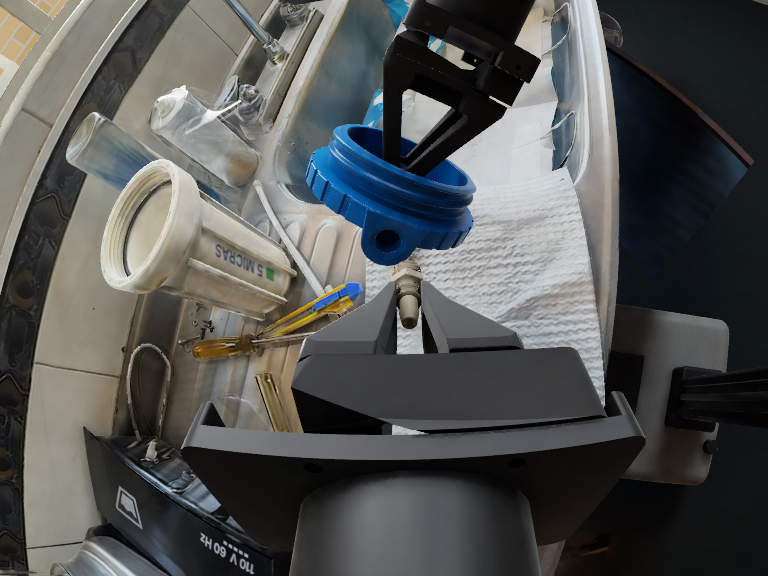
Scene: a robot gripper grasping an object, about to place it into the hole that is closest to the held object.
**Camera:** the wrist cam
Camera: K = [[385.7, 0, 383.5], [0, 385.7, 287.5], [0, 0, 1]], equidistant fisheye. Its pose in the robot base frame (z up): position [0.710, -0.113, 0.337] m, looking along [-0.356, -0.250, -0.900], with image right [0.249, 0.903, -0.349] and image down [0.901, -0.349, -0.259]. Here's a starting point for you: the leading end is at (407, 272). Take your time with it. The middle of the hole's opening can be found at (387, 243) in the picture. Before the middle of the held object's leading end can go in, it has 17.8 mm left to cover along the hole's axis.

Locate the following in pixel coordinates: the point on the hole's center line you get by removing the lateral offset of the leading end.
(388, 261)
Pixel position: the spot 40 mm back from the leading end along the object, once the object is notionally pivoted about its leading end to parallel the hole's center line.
(412, 327)
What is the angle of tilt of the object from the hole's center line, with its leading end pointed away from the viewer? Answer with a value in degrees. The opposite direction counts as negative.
8
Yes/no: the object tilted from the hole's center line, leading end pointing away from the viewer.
yes
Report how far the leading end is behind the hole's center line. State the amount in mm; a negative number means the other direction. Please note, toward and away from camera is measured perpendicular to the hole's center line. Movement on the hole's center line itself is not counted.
7
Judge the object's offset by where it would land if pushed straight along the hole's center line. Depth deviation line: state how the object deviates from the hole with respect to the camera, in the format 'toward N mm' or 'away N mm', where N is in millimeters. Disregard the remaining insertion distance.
away 7 mm
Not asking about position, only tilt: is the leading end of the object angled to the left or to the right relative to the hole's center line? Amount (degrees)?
right, 1°
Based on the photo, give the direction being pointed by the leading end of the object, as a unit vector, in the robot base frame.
[-0.73, -0.02, -0.68]
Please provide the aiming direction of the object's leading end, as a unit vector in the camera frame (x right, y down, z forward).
[0.03, -0.47, 0.88]
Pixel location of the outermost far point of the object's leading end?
(407, 284)
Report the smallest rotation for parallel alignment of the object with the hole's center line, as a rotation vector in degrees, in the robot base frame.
[1, 8, -1]
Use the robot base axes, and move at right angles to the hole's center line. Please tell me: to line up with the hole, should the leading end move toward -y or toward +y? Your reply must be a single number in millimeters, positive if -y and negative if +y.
6
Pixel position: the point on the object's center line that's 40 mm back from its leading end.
(409, 317)
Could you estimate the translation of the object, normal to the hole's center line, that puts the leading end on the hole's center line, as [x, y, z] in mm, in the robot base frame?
[-5.5, -5.8, 7.7]
